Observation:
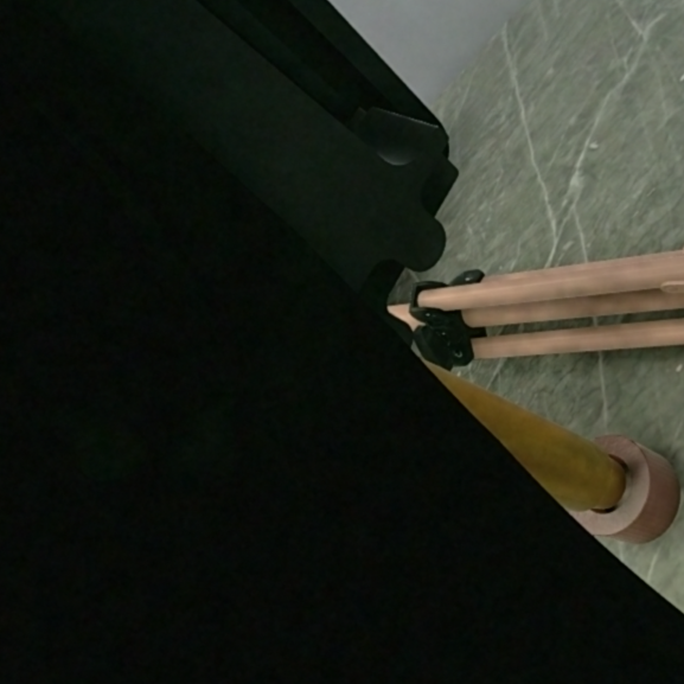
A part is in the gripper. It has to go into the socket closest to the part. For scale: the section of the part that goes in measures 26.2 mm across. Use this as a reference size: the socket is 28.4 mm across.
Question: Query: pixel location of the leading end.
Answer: (604, 483)
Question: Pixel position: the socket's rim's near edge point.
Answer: (629, 492)
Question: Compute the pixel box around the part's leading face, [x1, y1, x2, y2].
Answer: [583, 458, 627, 509]
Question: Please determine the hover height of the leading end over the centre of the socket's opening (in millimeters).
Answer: 2.5
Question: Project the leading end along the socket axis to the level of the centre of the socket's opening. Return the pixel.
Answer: (607, 484)
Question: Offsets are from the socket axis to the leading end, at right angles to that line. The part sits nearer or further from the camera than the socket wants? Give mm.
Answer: Nearer, 1.7 mm.
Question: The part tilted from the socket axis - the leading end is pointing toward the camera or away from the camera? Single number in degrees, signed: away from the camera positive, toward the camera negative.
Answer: 3
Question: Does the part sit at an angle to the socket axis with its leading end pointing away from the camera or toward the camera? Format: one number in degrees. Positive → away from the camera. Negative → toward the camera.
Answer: 3
